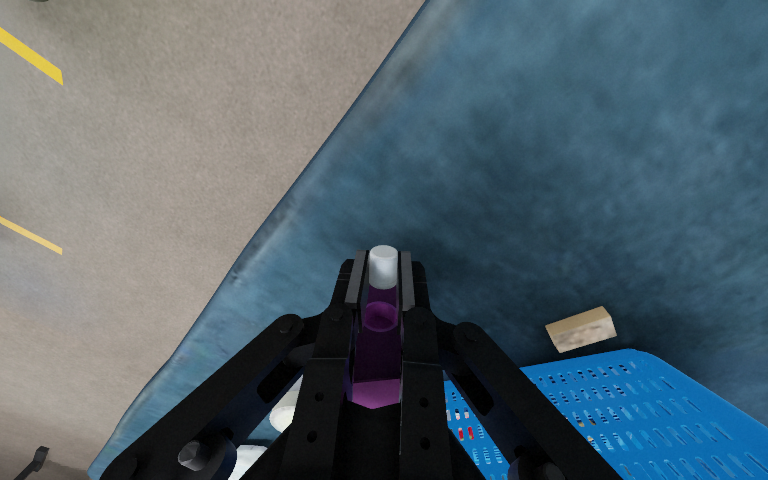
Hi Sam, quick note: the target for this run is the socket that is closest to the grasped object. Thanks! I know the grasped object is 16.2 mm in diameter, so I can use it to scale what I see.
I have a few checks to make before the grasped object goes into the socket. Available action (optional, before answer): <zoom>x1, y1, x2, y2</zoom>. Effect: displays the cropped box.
<zoom>310, 220, 440, 350</zoom>
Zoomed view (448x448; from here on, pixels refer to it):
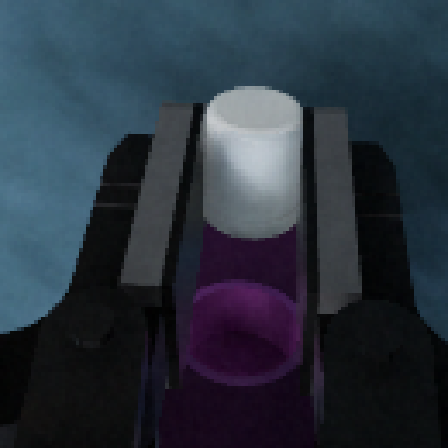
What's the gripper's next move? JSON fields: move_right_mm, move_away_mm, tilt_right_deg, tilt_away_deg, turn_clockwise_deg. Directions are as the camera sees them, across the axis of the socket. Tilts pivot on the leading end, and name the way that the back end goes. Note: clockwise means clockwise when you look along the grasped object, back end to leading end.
{"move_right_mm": -0.2, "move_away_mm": -2.5, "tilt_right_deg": 2, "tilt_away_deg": -1, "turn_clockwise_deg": 0}
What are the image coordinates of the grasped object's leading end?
x=251, y=207
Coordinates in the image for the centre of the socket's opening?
x=240, y=329
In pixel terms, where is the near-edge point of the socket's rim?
x=237, y=376
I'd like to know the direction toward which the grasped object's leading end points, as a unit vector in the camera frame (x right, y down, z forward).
[-0.04, 0.88, 0.48]
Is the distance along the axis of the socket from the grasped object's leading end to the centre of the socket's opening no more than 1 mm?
no
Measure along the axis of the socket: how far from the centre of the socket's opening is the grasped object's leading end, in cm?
2.5 cm
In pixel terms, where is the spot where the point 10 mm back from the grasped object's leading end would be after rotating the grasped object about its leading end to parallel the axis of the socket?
x=255, y=156
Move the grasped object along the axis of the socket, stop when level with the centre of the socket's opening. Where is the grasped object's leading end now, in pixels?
x=242, y=318
